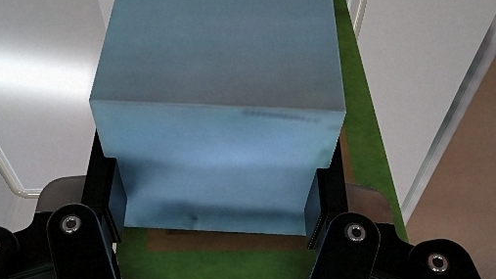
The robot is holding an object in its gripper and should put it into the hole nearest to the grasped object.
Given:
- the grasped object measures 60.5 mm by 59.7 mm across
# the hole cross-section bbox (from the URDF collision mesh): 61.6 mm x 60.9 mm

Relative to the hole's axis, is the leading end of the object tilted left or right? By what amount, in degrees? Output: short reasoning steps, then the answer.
Leading end at [219, 156]
50 mm back along its center line: [221, 50]
If it were straight, that would be at [222, 47]
The difference has a component of 0.3 px left
At about 3.59 px/mm, that's 0.3 / 3.59 = 0.1 mm
Its rear end leans asin(0.1 / 50) = 0° that way
So: 0°
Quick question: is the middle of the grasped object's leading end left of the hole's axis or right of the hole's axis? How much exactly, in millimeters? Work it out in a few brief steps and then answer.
Leading end at [219, 156], hole at [251, 159]
Gap along the axis ≈ 5.8 mm
Pushed straight in, it lands at [219, 165]
Its miss has a component of 31.7 px left
Scale that way ≈ 2.74 px/mm
Offset = 31.7 / 2.74 = 11.6 mm
So: left, 11.6 mm
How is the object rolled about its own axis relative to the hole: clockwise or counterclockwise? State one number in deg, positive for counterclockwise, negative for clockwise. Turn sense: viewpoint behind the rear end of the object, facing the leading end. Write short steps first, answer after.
Across its leading end, its midline runs from [136, 152] to [304, 159]
Matched to the hole, that would run from [135, 156] to [303, 155]
So it's rolled about 4° clockwise
So: -4
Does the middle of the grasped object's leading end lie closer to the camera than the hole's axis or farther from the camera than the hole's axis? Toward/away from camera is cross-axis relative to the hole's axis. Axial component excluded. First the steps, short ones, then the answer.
Leading end at [219, 156], hole at [251, 159]
Gap along the axis ≈ 5.8 mm
Pushed straight in, it lands at [219, 165]
Its miss has a component of 8.3 px closer to the camera
Scale that way ≈ 2.2 px/mm
Offset = 8.3 / 2.2 = 3.8 mm
So: closer
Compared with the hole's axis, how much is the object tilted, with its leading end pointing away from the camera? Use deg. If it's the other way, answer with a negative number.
1
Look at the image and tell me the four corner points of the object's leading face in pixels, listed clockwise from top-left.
[147, 90], [300, 96], [308, 236], [123, 227]
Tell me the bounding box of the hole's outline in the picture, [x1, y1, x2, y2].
[165, 97, 348, 234]
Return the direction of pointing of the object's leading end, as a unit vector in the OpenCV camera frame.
[0.00, 0.58, 0.81]
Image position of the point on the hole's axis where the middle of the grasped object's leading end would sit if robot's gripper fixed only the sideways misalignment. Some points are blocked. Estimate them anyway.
[252, 149]
